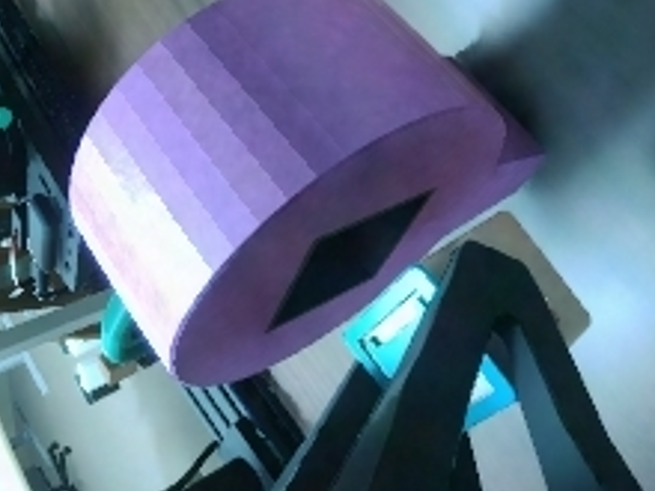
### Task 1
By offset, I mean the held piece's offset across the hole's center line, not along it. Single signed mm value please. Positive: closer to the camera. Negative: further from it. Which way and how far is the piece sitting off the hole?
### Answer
5
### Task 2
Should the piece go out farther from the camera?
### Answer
Yes
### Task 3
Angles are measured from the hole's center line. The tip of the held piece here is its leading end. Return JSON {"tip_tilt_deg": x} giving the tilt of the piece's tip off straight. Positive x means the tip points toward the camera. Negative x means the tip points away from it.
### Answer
{"tip_tilt_deg": 8}
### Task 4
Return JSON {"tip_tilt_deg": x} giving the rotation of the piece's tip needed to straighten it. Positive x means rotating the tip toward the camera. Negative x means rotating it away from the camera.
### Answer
{"tip_tilt_deg": -8}
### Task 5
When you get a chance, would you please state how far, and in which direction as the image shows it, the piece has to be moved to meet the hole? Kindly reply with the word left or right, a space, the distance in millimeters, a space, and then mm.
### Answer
left 10 mm
